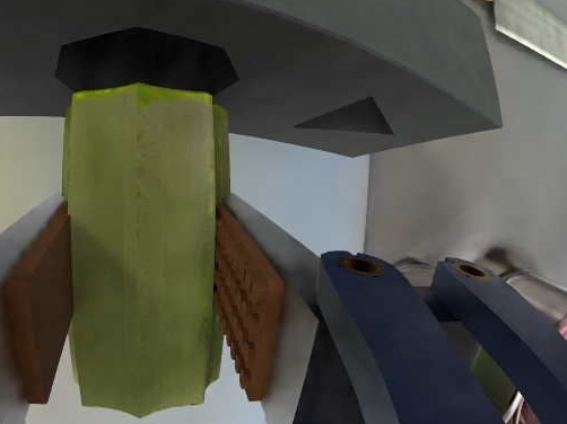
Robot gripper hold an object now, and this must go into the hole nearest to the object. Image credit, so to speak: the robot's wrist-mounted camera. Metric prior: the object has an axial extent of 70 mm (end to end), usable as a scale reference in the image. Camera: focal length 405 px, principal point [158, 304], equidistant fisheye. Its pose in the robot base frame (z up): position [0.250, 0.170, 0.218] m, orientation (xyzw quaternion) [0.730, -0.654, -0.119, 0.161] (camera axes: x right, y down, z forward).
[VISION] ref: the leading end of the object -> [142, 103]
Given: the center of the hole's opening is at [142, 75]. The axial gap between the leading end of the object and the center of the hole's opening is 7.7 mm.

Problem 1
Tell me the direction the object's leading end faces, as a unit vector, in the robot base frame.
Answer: [0.98, 0.10, -0.14]

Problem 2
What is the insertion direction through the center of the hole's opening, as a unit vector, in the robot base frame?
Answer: [0.96, 0.10, -0.27]

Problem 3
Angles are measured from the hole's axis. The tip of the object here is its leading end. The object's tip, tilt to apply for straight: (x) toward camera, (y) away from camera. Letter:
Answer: y

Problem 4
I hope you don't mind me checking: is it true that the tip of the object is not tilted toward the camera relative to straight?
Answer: No

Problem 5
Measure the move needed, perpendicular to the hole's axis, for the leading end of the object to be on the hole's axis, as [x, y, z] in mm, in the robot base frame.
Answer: [0.0, 0.0, -0.1]

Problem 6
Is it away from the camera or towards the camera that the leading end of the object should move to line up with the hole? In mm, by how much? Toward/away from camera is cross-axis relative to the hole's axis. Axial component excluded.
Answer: away, 0.1 mm
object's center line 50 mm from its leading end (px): [142, 309]
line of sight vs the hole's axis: 64.7°
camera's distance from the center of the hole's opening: 10.2 cm
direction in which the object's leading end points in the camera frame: [0.01, -0.97, -0.26]
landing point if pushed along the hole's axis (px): [143, 75]
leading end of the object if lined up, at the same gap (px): [142, 104]
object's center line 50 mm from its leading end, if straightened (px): [142, 315]
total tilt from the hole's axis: 7.7°
